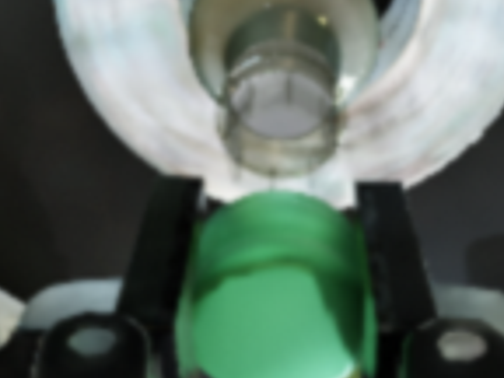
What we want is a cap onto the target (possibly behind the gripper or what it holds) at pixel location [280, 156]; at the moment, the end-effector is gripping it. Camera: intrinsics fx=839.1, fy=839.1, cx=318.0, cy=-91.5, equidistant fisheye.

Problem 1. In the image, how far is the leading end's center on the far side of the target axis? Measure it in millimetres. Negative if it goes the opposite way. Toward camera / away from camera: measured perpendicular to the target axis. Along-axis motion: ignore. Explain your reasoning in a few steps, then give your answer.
Leading end at (278, 260), target at (280, 156)
Gap along the axis ≈ 24.5 mm
Pushed straight on, it lands at (280, 185)
Its miss has a component of 29.1 px away from the camera
Scale that way ≈ 5.04 px/mm
Offset = 29.1 / 5.04 = 5.8 mm
Final answer: 5.8
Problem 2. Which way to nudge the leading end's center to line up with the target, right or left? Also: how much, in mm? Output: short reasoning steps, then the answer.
Leading end at (278, 260), target at (280, 156)
Gap along the axis ≈ 24.5 mm
Pushed straight on, it lands at (280, 185)
Its miss has a component of 1.2 px right
Scale that way ≈ 5.74 px/mm
Offset = 1.2 / 5.74 = 0.2 mm
Final answer: 0.2 mm left
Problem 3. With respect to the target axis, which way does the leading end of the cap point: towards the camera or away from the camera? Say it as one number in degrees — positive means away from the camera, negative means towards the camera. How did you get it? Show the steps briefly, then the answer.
Leading end at (278, 260)
10 mm back along its center line: (278, 299)
If it were straight, that would be at (277, 298)
The difference has a component of 0.7 px away from the camera
At about 5.66 px/mm, that's 0.7 / 5.66 = 0.1 mm
Its rear end leans asin(0.1 / 10) = 1° that way, so its leading end points towards the camera
Final answer: -1
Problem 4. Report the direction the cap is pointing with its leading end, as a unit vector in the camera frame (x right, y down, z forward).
[-0.04, -0.17, 0.98]
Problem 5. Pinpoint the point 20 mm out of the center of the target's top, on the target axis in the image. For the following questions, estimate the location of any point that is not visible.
(278, 212)
